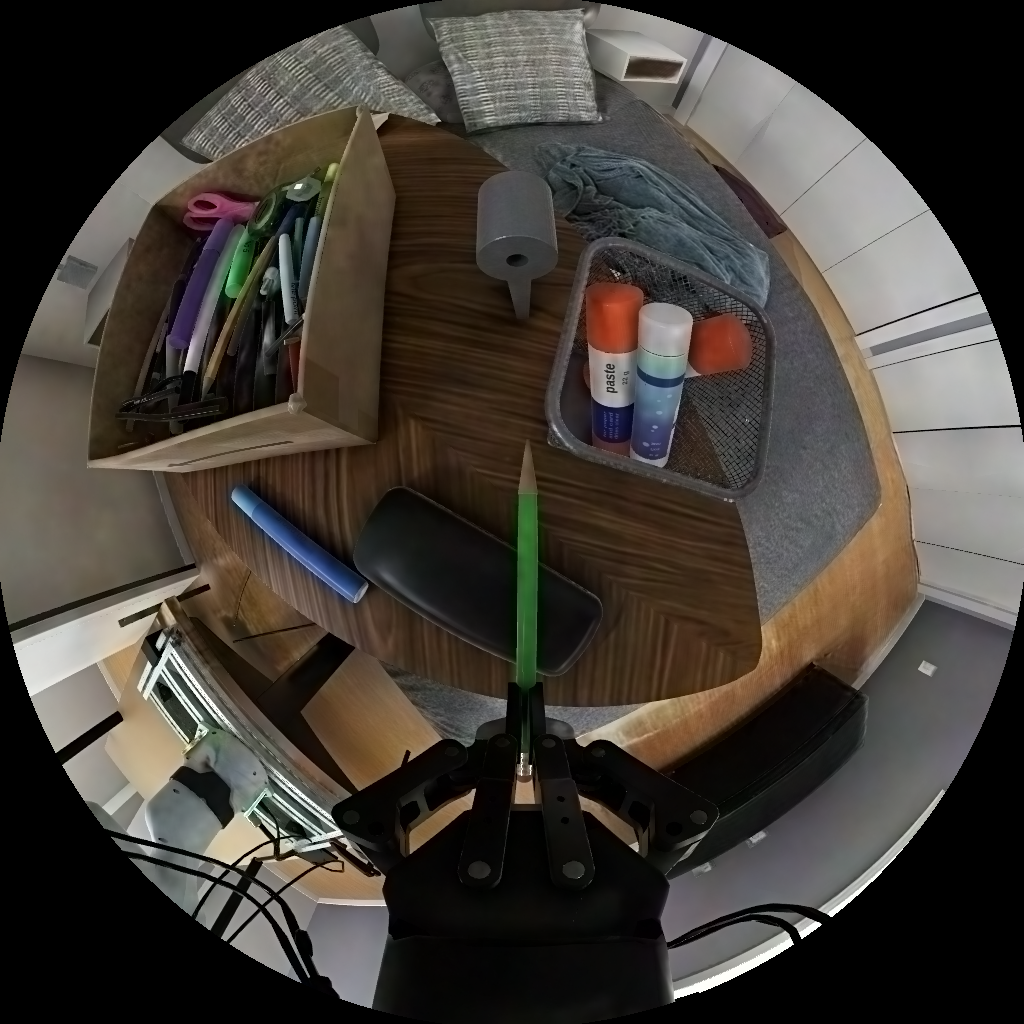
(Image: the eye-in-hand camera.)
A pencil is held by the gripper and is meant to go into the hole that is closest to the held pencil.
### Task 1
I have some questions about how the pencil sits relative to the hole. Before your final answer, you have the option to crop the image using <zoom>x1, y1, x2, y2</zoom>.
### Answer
<zoom>340, 200, 710, 570</zoom>
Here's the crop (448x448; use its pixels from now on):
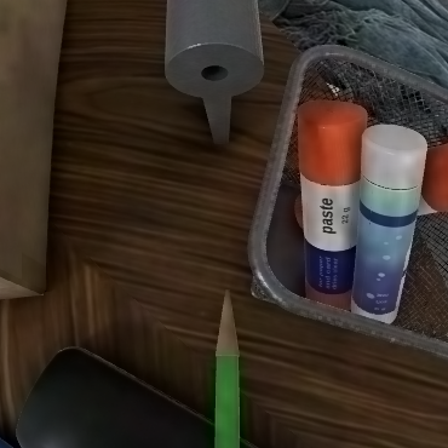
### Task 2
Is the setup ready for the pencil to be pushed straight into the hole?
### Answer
Not yet. Swing the pencil's tail end 4° away from the viewer, pivoting on its leading end. Move the pencil 2.5 mm to the left and 4.1 mm toward the viewer. Then guide it straight in.
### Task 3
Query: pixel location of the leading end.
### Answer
(227, 289)
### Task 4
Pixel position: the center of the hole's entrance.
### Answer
(214, 73)
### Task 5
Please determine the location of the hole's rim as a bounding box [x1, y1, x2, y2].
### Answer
[200, 65, 228, 80]
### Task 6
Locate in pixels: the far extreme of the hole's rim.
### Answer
(214, 80)
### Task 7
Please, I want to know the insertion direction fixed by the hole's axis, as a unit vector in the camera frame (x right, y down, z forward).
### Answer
[-0.02, -1.00, -0.06]
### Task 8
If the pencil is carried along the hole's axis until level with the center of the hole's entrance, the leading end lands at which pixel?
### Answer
(220, 78)
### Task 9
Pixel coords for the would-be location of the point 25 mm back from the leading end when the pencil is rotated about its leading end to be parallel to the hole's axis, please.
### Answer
(228, 355)
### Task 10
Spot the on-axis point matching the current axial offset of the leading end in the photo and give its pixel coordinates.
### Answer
(220, 288)
